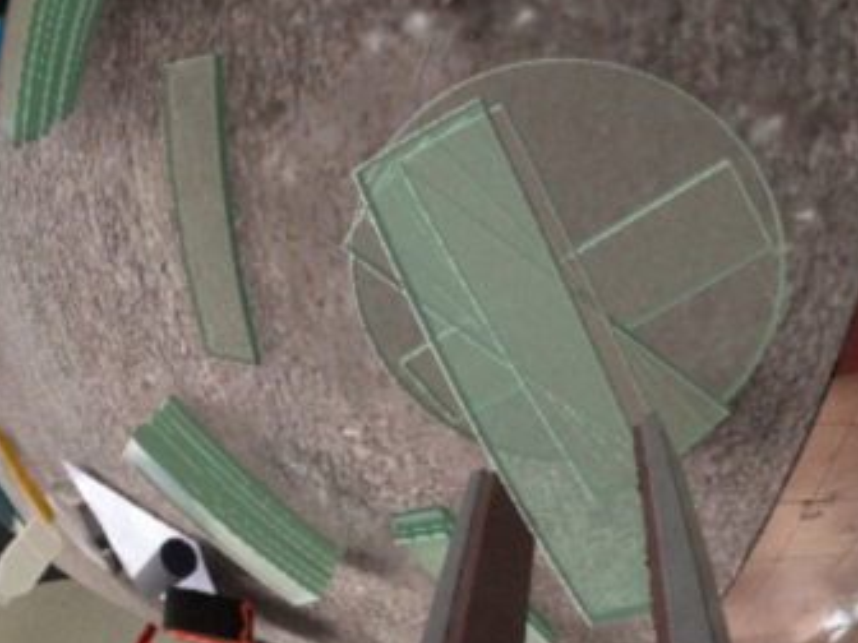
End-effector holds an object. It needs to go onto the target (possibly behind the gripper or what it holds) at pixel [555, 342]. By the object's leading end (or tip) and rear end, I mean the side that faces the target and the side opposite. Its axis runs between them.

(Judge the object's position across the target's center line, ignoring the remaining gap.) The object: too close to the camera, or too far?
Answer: Too close
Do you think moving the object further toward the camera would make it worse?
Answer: Yes
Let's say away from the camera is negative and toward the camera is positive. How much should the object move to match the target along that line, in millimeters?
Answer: -2.4 mm
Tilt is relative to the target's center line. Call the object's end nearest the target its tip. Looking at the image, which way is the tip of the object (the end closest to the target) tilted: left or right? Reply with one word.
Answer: right
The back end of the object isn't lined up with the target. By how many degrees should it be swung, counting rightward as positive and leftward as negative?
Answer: +6°
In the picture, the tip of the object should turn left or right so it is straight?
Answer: left
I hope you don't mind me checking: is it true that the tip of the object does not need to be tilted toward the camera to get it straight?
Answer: No
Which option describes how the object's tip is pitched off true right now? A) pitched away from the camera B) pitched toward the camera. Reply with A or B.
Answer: A
